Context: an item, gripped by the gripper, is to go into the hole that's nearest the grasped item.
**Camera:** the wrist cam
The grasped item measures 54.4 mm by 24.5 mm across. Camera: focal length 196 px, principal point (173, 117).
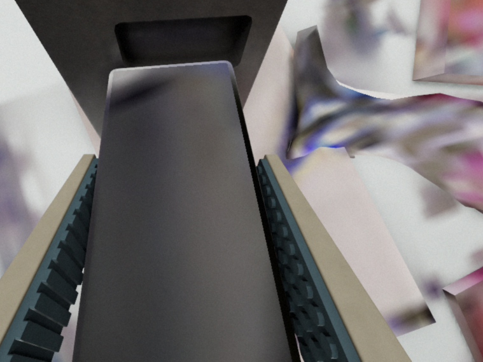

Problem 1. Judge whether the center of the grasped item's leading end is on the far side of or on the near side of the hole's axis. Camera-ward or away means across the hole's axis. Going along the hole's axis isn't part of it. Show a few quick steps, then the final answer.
Leading end at (171, 79), hole at (183, 47)
Gap along the axis ≈ 3.0 mm
Pushed straight in, it lands at (171, 75)
Its miss has a component of 25.1 px to the far side
Scale that way ≈ 1.77 px/mm
Offset = 25.1 / 1.77 = 14.2 mm
=> far side
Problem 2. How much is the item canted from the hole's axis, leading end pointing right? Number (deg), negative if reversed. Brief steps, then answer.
Leading end at (171, 79)
50 mm back along its center line: (176, 186)
If it were straight, that would be at (181, 180)
The difference has a component of 6.5 px left
At about 2.82 px/mm, that's 6.5 / 2.82 = 2.3 mm
Its back end leans asin(2.3 / 50) = 3° that way, so its leading end points right
=> 3
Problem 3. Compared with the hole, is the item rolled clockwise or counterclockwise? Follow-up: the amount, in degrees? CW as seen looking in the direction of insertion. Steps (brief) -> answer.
Across its leading end, its midline runs from (118, 83) to (225, 75)
Matched to the hole, that would run from (117, 81) to (225, 76)
So it's rolled about 3° counterclockwise
=> 3 deg counterclockwise
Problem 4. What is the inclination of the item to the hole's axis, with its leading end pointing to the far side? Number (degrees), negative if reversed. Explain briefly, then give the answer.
If it were straight, the item would be seen about 42° from end-on
It's seen about 52° from end-on
Its back end leans 52 - 42 = 10° to the far side, so its leading end points to the near side
=> -10
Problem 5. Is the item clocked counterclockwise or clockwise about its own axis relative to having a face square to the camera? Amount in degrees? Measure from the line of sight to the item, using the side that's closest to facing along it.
2 deg counterclockwise
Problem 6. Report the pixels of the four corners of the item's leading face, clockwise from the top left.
(110, 67), (230, 57), (221, 89), (125, 96)
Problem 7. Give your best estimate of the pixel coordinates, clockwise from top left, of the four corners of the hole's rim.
(112, 23), (254, 14), (238, 67), (126, 74)
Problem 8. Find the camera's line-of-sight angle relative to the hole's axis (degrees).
34
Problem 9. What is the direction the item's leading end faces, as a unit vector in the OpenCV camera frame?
[-0.04, -0.89, 0.45]
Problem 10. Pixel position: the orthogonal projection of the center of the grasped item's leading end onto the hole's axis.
(184, 52)
